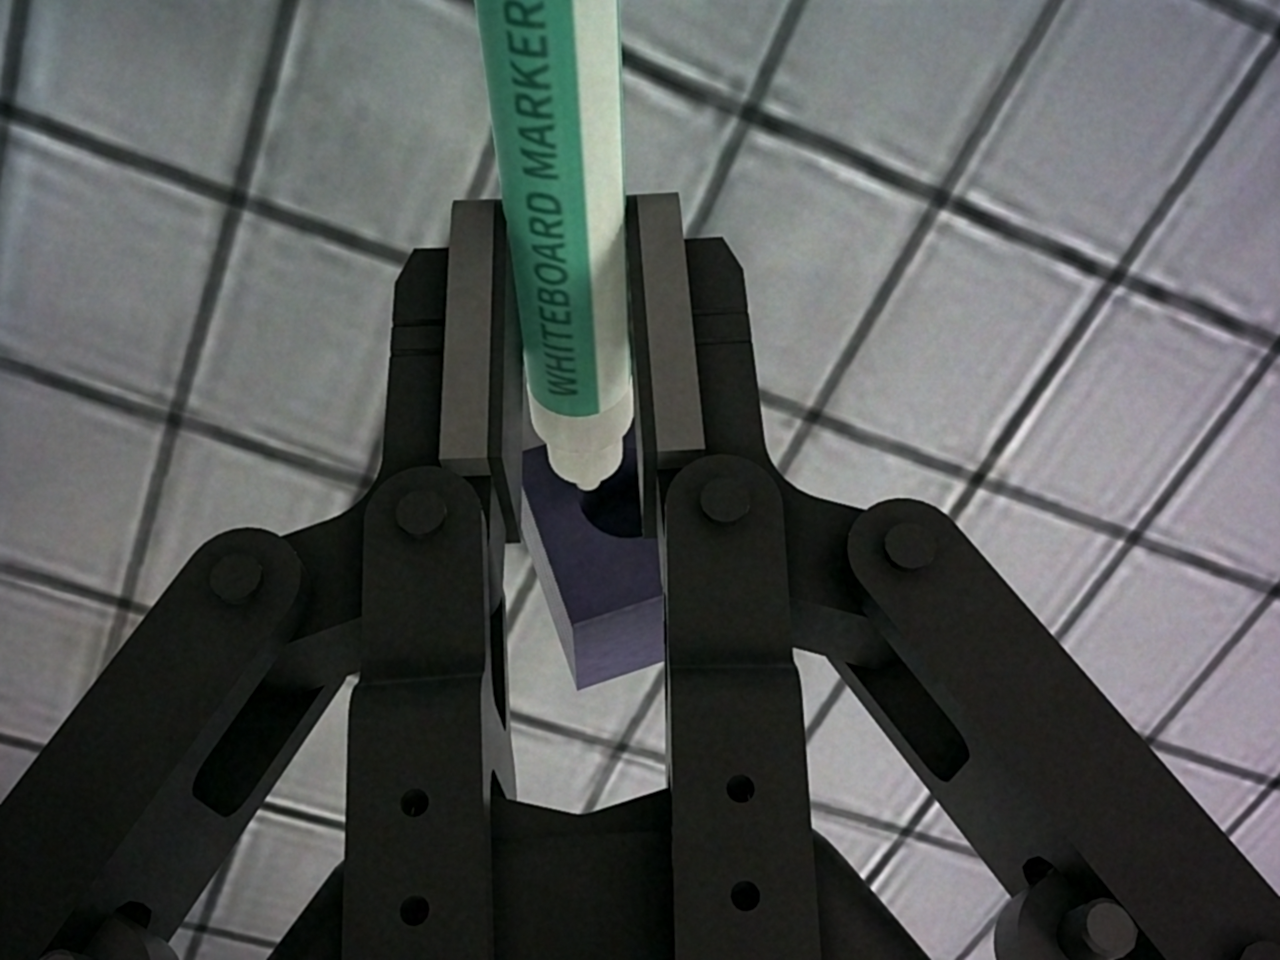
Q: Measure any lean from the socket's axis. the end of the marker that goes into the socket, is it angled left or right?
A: right
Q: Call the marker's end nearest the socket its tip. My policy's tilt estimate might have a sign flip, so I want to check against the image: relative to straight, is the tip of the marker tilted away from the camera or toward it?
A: The tip is tilted toward the camera.
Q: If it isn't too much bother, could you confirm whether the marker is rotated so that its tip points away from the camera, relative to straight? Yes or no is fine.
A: No
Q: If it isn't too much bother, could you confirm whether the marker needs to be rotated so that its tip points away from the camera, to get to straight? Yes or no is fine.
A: Yes
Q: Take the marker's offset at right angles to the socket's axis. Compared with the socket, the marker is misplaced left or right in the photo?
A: Left
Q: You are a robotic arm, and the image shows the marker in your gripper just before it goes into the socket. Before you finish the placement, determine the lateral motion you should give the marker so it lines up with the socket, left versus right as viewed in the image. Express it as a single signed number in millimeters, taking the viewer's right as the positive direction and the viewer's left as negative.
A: +6.3 mm
